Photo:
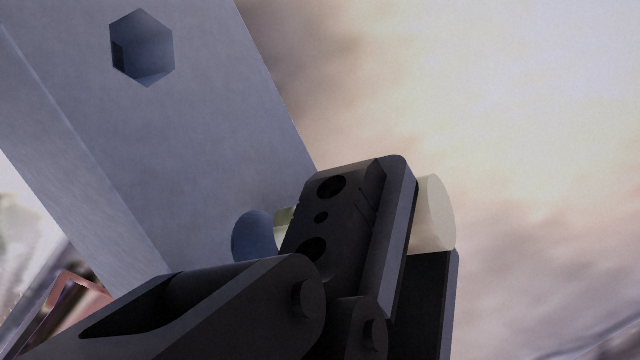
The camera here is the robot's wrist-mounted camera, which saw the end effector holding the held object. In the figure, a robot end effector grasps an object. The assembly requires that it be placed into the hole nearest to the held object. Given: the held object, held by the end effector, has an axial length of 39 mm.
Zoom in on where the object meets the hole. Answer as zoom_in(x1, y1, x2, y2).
zoom_in(160, 50, 470, 360)
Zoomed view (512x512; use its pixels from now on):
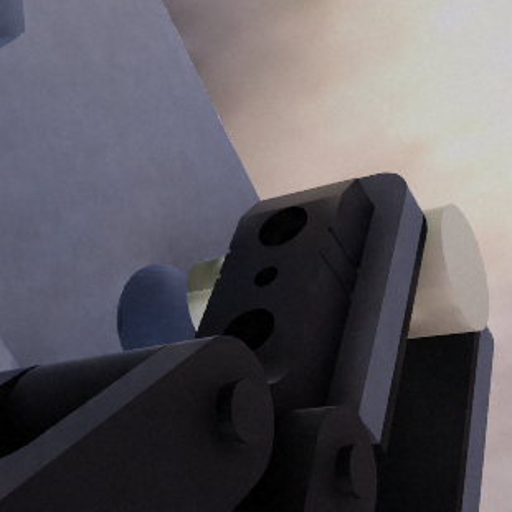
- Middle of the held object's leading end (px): (215, 309)
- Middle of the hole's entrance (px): (165, 325)
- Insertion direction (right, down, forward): [-0.72, 0.00, 0.70]
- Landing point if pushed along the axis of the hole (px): (167, 304)

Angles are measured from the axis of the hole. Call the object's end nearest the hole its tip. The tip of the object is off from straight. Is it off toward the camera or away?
toward

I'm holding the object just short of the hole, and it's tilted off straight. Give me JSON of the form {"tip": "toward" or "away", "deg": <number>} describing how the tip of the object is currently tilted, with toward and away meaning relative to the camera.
{"tip": "toward", "deg": 13}
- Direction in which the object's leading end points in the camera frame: [-0.86, 0.18, 0.48]
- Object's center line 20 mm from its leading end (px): (335, 289)
